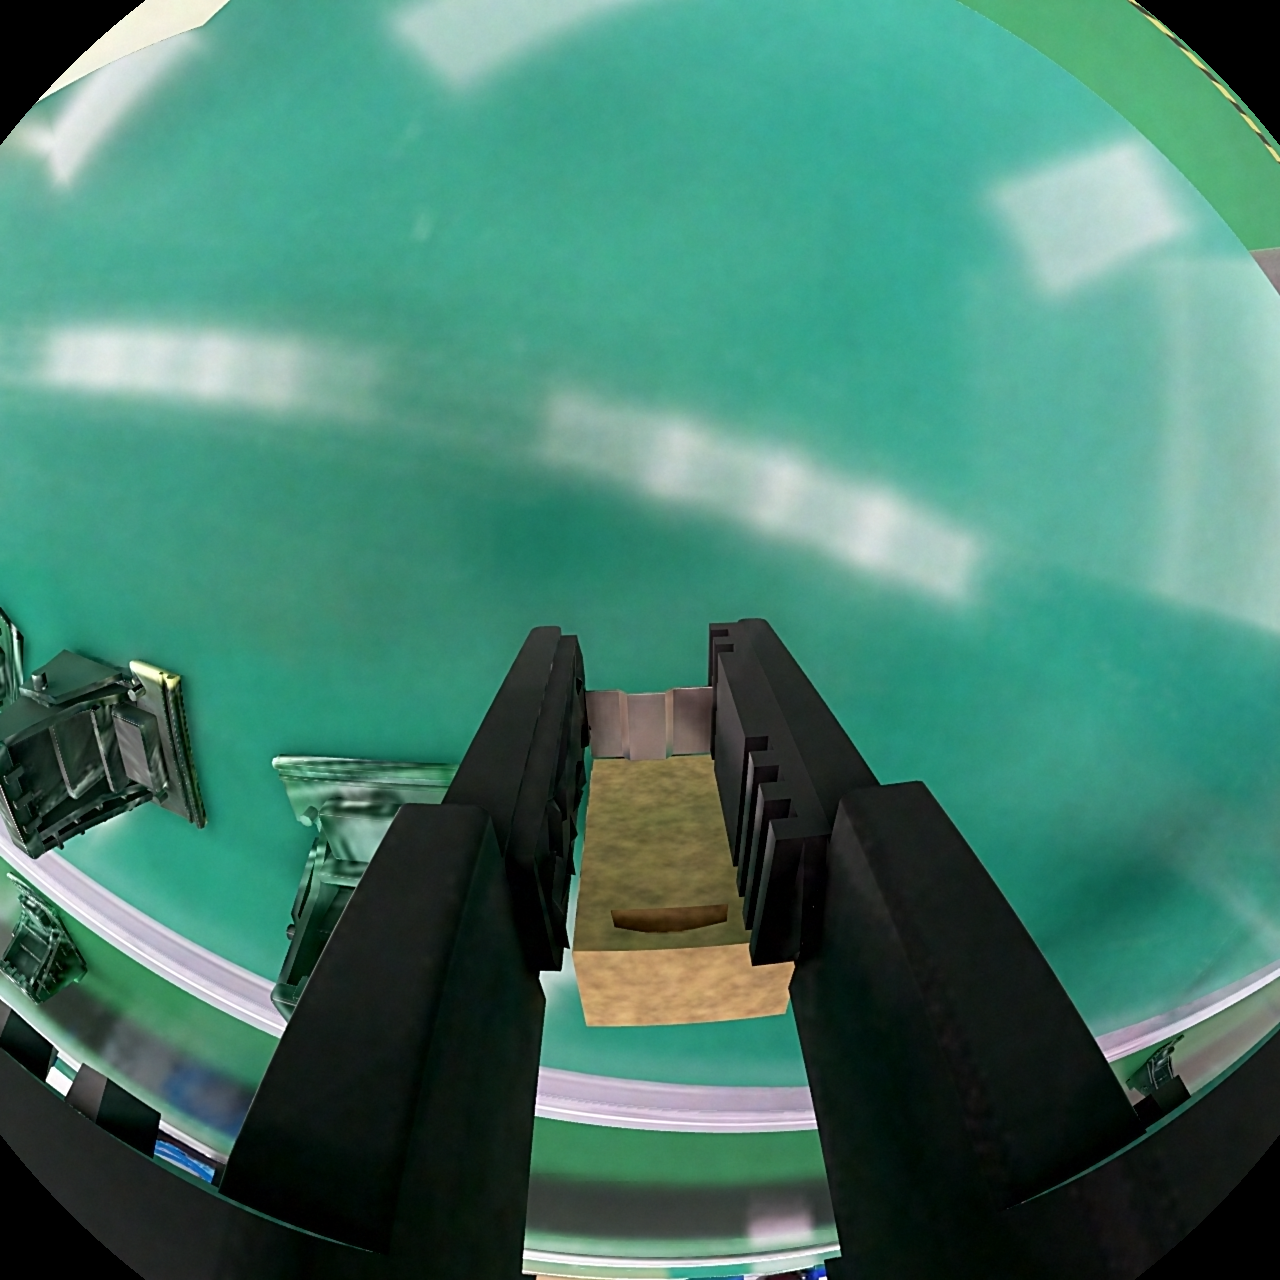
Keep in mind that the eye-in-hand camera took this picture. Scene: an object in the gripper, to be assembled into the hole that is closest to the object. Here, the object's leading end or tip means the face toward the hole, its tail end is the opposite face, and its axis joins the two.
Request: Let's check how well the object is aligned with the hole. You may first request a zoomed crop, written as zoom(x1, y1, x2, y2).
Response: zoom(460, 610, 820, 970)
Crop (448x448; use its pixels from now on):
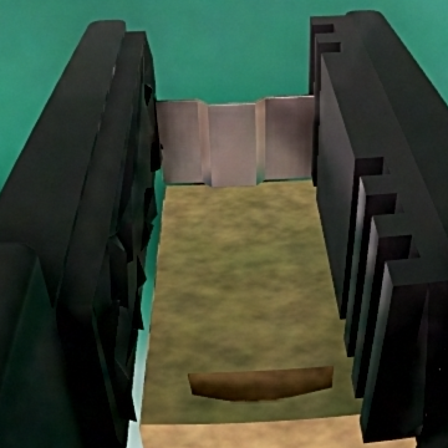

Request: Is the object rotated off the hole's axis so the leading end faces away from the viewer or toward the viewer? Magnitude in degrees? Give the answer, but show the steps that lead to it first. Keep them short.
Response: Leading end at [240, 177]
10 mm back along its center line: [238, 97]
If it were straight, that would be at [238, 91]
The difference has a component of 5.5 px toward the viewer
At about 4.19 px/mm, that's 5.5 / 4.19 = 1.3 mm
Its tail end leans asin(1.3 / 10) = 7° that way, so its leading end points away from the viewer
So: Away, 7 deg

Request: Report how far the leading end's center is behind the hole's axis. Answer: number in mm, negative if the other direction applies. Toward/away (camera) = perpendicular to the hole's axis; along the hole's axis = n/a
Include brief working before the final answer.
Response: Leading end at [240, 177], hole at [262, 385]
Gap along the axis ≈ 33.1 mm
Pushed straight in, it lands at [247, 387]
Its miss has a component of 1.2 px toward the viewer
Scale that way ≈ 5.47 px/mm
Offset = 1.2 / 5.47 = 0.2 mm
So: -0.2

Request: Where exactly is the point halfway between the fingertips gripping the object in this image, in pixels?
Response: [237, 88]

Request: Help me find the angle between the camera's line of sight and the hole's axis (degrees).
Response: 42 deg
